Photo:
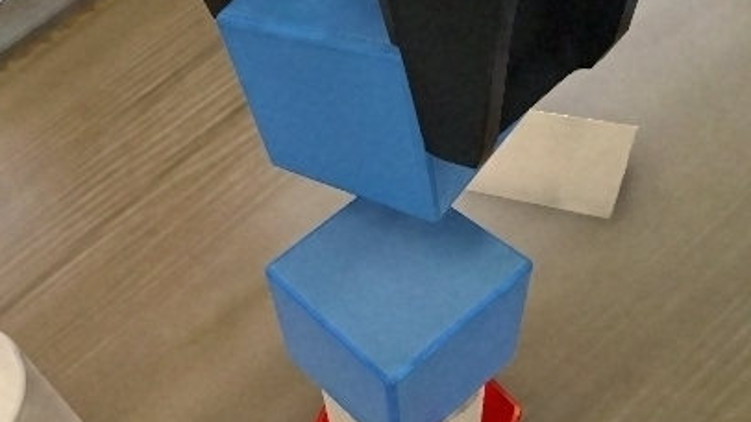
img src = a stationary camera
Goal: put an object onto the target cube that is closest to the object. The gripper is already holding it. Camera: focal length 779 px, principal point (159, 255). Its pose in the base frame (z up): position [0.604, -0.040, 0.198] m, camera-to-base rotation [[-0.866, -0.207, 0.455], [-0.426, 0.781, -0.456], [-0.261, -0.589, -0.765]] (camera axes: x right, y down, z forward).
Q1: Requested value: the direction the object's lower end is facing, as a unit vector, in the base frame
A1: [-0.13, 0.00, -0.99]
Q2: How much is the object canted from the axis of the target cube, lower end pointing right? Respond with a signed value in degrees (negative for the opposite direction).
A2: +7
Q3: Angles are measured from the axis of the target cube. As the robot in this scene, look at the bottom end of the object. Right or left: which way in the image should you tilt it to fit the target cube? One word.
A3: left
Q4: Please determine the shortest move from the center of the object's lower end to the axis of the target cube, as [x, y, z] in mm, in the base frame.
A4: [-2.5, 16.8, 0.0]
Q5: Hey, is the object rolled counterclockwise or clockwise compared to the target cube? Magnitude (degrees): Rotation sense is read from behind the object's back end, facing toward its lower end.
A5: Counterclockwise, 12 degrees
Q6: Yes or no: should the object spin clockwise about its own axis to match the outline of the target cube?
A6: Yes
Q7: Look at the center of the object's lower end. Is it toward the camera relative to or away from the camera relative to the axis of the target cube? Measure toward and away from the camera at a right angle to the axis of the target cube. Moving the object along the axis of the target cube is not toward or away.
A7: Away
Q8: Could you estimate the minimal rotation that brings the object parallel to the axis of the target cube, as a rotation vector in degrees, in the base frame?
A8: [0, -8, 0]
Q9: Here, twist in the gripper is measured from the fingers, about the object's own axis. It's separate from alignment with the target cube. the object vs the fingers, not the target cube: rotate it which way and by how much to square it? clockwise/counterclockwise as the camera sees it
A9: clockwise, 11°
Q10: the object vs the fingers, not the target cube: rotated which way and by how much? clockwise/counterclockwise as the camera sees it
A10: counterclockwise, 11°
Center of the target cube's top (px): (392, 265)
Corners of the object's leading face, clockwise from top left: (379, 44), (557, 79), (439, 229), (268, 166)
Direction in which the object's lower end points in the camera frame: [0.37, 0.61, 0.70]
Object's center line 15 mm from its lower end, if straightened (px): (403, 45)
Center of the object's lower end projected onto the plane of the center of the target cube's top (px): (407, 180)
